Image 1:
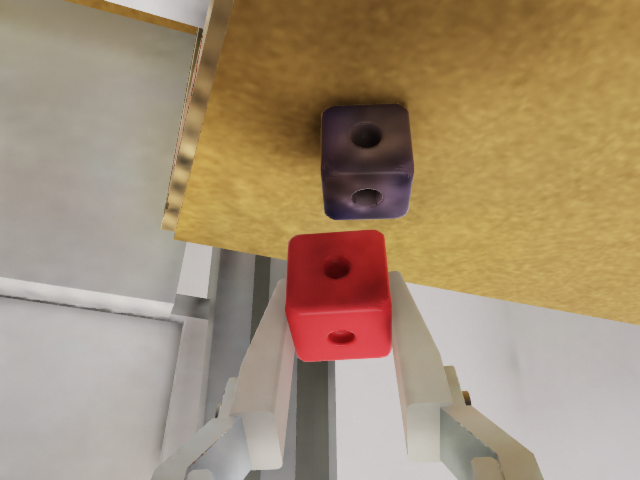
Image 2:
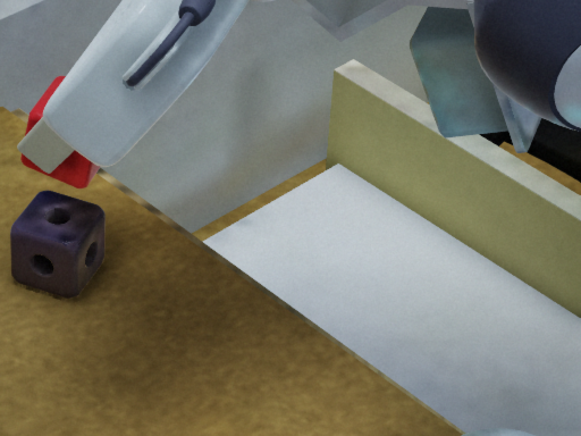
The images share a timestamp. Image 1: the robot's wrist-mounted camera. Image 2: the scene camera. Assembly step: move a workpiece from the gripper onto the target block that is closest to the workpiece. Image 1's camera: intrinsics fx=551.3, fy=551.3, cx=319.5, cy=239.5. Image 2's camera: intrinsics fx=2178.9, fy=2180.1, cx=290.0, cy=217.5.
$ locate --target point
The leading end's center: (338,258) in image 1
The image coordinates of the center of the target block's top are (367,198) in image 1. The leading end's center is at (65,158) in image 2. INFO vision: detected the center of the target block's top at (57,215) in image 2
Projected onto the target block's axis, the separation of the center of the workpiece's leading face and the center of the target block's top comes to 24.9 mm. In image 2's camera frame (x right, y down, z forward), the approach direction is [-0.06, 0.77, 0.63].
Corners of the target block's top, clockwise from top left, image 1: (322,174), (413,171), (406,220), (326,222)
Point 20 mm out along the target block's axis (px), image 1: (369,243)
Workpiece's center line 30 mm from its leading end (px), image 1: (341,329)
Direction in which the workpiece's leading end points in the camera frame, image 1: [0.00, -0.76, 0.65]
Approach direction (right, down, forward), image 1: [0.00, -0.86, 0.50]
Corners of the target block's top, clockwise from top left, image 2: (41,186), (105,205), (74,246), (9,226)
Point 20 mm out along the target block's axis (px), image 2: (57,181)
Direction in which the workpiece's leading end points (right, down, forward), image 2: [-0.22, 0.70, 0.68]
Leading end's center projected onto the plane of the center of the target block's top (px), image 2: (65,200)
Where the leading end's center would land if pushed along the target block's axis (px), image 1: (337,202)
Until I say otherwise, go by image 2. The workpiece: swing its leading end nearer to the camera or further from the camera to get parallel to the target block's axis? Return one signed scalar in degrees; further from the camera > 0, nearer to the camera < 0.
-5.5
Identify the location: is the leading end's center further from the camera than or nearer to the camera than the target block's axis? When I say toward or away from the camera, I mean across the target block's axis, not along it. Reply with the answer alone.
Further
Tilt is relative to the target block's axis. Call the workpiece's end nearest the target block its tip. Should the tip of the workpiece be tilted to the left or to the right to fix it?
The tip should be tilted to the right.
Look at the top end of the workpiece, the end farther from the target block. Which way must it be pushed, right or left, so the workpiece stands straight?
Left
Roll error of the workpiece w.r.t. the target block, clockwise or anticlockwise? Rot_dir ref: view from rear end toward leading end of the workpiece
Anticlockwise
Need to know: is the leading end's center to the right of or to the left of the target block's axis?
Right
